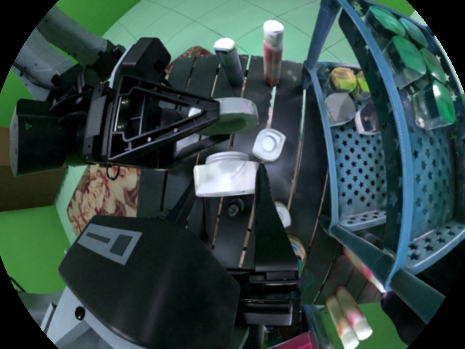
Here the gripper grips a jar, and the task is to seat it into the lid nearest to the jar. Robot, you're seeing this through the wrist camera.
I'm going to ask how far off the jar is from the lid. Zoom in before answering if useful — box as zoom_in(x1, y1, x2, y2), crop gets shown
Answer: zoom_in(190, 90, 310, 210)
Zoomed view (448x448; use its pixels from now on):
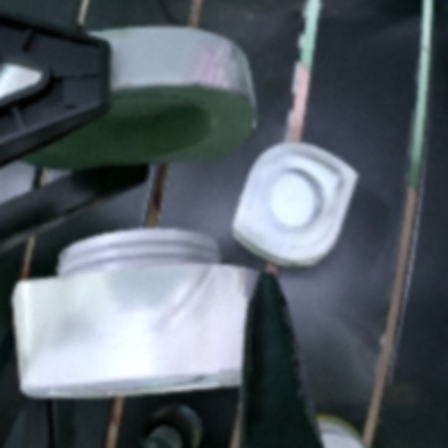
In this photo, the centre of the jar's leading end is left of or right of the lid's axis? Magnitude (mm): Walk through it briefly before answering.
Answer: Leading end at (138,254), lid at (127,134)
Gap along the axis ≈ 24.5 mm
Pushed straight in, it lands at (129,150)
Its miss has a component of 0.7 px right
Scale that way ≈ 4.5 px/mm
Offset = 0.7 / 4.5 = 0.2 mm
=> right, 0.2 mm
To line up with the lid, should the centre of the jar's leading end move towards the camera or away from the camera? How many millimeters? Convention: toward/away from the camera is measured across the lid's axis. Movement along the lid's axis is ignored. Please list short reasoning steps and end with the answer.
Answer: Leading end at (138,254), lid at (127,134)
Gap along the axis ≈ 24.5 mm
Pushed straight in, it lands at (129,150)
Its miss has a component of 16.7 px away from the camera
Scale that way ≈ 1.47 px/mm
Offset = 16.7 / 1.47 = 11.4 mm
=> towards, 11.4 mm
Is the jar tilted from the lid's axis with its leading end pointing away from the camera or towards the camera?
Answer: away
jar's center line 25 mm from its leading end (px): (147,365)
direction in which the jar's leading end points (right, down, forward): [-0.08, -0.98, 0.18]
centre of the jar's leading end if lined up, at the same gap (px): (136,245)
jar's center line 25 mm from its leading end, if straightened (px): (148,366)
